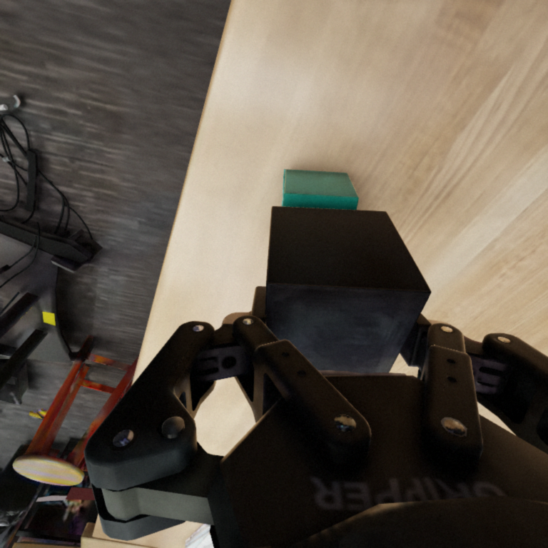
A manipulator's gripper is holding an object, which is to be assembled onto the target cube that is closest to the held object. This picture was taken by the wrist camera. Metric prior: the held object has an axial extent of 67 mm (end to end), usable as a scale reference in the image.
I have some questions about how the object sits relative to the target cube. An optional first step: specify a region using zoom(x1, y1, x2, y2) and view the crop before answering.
zoom(220, 120, 480, 380)
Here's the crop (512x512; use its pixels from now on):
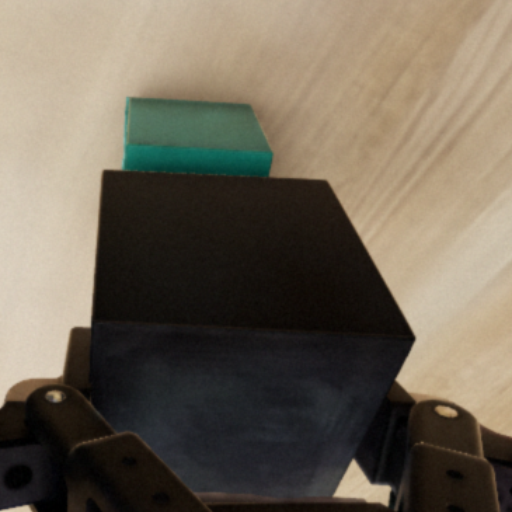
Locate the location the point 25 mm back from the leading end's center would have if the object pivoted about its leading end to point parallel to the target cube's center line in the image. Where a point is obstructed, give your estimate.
(204, 312)
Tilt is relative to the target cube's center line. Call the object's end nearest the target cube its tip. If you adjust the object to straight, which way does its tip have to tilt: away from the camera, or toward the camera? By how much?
Away from the camera, 4 degrees
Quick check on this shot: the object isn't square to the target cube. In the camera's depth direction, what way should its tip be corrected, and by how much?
Away from the camera, 4°
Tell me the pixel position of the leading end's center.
(198, 265)
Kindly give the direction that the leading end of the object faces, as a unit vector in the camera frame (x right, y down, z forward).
[0.03, -0.64, 0.77]
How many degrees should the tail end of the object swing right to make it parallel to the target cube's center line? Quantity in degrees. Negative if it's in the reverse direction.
-1
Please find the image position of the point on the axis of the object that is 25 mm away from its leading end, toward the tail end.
(206, 315)
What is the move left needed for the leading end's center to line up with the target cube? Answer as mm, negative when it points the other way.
0.5
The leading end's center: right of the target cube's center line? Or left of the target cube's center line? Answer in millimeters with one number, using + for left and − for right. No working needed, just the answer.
-0.5
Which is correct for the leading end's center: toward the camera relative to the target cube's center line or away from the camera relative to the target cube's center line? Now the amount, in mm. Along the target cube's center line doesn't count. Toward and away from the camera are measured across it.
Away, 15.1 mm
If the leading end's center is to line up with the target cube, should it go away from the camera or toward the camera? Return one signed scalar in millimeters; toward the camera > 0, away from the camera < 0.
15.1
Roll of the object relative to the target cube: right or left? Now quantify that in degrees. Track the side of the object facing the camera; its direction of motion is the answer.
0 deg
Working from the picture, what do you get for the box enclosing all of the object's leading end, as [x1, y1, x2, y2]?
[94, 167, 328, 343]
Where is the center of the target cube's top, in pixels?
(190, 216)
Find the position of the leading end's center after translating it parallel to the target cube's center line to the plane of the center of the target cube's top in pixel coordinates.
(197, 255)
